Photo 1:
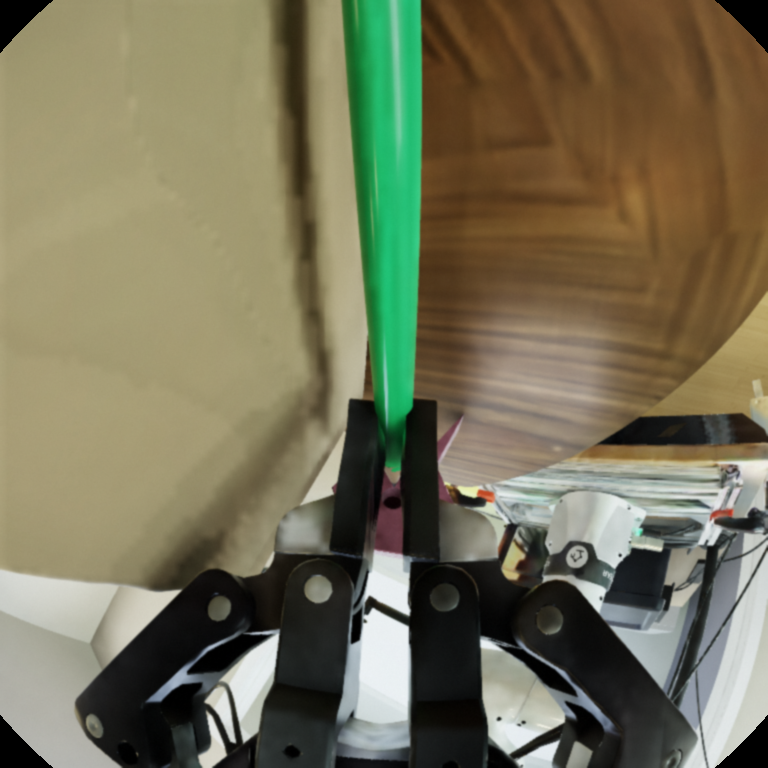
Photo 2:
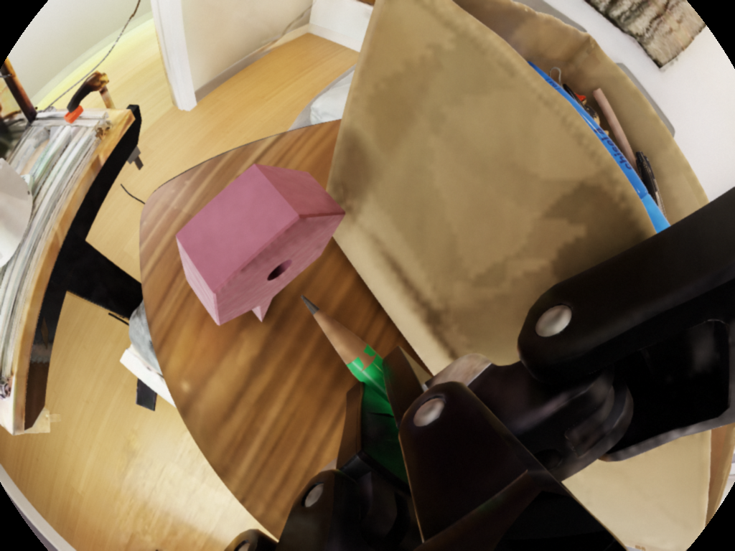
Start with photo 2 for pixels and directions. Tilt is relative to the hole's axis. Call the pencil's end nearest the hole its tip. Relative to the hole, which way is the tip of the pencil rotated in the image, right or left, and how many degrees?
Left, 2 degrees

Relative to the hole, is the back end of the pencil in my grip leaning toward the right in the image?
Yes

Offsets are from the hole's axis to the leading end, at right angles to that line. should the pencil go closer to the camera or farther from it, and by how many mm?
closer to the camera, 1.9 mm

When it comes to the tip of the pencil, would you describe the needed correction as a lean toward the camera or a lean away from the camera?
Away
